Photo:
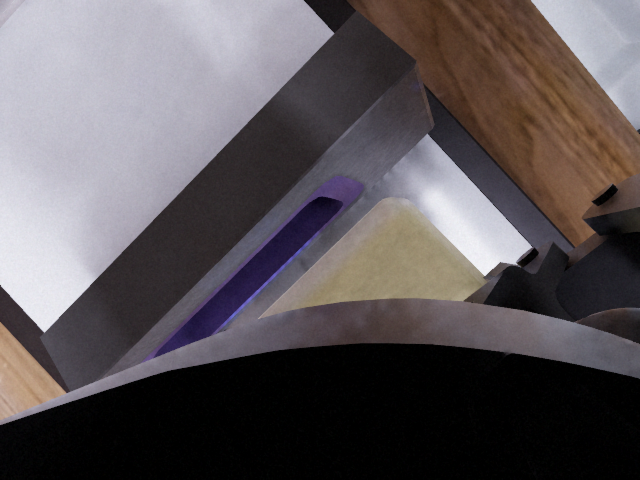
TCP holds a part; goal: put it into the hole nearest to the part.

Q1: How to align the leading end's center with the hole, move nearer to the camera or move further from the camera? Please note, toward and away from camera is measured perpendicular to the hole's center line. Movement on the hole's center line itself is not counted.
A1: further
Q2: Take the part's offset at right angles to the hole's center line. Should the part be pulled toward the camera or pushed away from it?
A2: pushed
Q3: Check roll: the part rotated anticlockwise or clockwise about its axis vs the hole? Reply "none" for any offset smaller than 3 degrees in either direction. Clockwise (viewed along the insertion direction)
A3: none
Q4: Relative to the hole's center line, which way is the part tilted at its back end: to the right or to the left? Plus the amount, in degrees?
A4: right, 1 degree
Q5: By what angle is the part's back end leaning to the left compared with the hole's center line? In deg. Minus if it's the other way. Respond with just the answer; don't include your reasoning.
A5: -1
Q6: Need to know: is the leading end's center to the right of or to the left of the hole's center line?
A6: right
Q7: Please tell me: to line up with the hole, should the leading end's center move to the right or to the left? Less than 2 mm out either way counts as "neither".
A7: left
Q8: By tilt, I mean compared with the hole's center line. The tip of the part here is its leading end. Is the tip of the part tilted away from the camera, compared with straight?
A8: No
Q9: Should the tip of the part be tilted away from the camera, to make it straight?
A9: Yes
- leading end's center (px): [312, 270]
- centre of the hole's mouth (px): [250, 279]
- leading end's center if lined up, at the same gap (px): [273, 308]
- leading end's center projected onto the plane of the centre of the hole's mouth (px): [287, 242]
